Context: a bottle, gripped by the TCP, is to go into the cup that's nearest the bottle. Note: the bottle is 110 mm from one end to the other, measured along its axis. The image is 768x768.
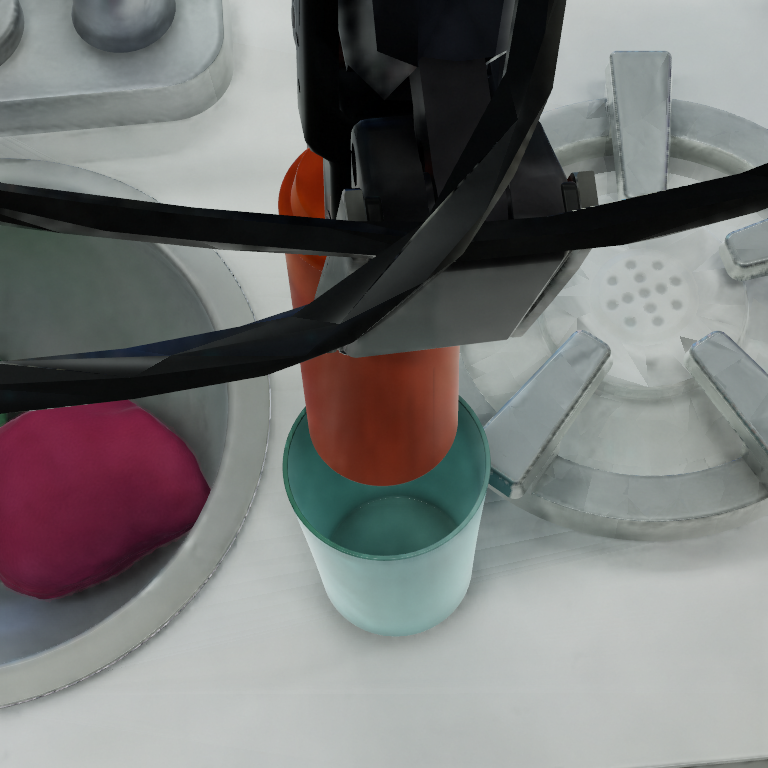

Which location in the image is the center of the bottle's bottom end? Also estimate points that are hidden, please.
[383, 422]

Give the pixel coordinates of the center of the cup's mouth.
[386, 462]

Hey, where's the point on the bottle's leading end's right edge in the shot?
[457, 416]

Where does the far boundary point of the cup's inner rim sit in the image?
[377, 373]

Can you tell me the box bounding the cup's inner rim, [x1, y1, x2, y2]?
[287, 373, 485, 554]

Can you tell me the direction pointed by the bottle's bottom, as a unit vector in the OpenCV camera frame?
[0.03, 0.51, 0.86]

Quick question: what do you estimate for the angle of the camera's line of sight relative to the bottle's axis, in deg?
30

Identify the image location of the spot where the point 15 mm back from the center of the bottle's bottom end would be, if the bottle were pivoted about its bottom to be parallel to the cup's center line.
[380, 394]

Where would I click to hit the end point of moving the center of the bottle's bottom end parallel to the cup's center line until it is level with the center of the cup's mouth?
[383, 430]

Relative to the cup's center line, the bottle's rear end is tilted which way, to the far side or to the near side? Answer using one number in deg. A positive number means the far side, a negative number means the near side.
5

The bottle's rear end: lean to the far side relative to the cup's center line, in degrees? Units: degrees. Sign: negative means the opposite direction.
5

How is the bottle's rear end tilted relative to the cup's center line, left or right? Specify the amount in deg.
1 degree right

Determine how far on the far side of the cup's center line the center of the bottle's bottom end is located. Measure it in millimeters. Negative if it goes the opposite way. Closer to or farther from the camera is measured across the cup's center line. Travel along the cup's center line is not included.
7.9

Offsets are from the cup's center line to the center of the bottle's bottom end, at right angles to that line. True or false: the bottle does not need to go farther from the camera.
True
